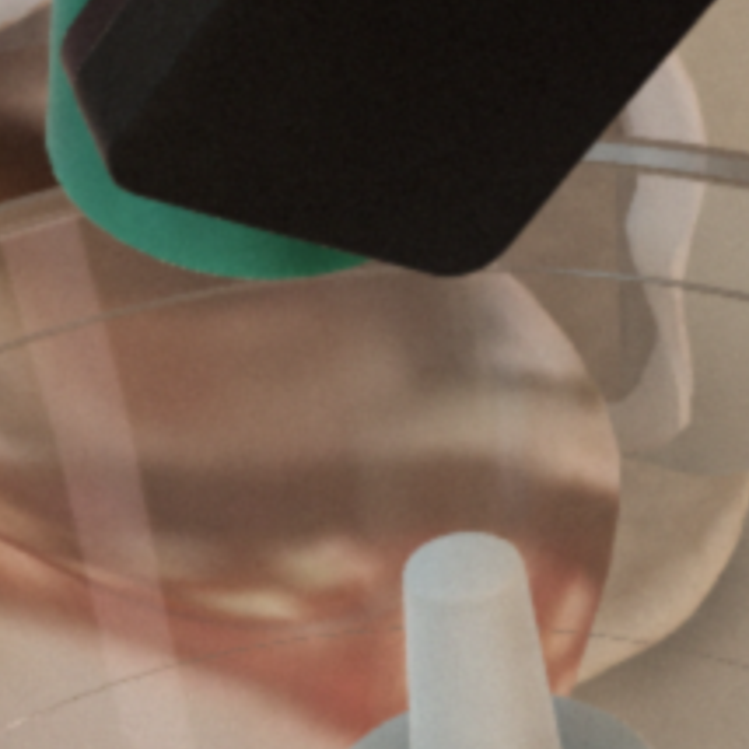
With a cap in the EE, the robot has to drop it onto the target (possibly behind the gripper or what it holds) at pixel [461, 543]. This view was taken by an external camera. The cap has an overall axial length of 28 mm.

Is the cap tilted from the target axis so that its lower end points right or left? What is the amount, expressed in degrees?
12 deg left
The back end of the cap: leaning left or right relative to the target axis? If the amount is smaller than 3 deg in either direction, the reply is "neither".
right
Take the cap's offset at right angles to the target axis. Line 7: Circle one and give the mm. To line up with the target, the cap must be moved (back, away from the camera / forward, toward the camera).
Back, away from the camera, 3.9 mm
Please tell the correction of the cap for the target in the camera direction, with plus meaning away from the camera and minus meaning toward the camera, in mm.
+3.9 mm
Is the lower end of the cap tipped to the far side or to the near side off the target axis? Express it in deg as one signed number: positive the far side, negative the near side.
12
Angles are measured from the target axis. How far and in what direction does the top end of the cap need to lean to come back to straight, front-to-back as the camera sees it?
12° away from the camera
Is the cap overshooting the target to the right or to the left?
left
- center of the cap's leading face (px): [248, 160]
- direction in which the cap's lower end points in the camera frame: [-0.05, 0.68, 0.73]
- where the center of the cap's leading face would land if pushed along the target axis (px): [307, 606]
